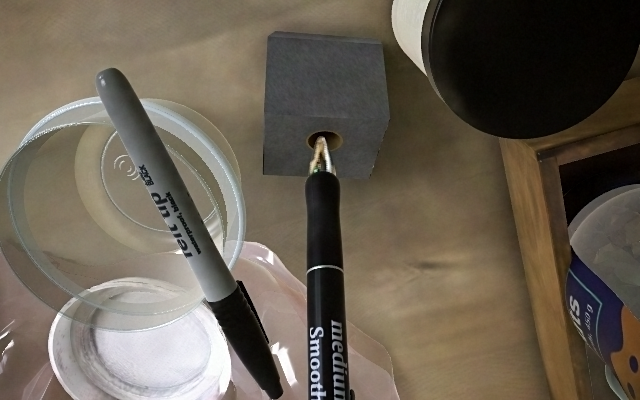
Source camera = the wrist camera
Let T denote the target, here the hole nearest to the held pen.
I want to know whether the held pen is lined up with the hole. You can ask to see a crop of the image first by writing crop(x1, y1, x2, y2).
crop(250, 50, 430, 230)
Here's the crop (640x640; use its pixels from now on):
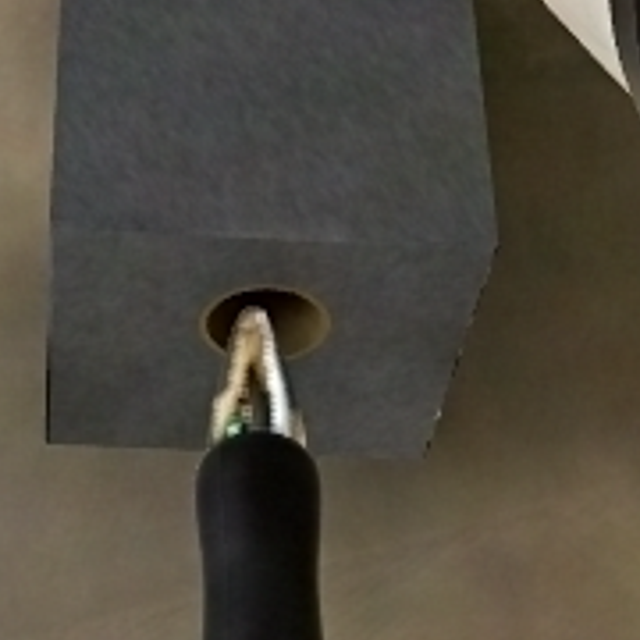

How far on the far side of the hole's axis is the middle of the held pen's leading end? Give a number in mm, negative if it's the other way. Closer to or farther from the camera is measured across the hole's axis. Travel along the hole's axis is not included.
-12.9

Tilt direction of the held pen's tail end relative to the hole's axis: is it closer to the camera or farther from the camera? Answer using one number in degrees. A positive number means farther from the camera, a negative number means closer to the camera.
-4
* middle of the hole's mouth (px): (264, 325)
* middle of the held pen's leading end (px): (252, 314)
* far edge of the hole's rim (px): (265, 359)
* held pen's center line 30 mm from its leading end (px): (260, 570)
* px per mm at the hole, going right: 9.4
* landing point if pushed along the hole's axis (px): (251, 249)
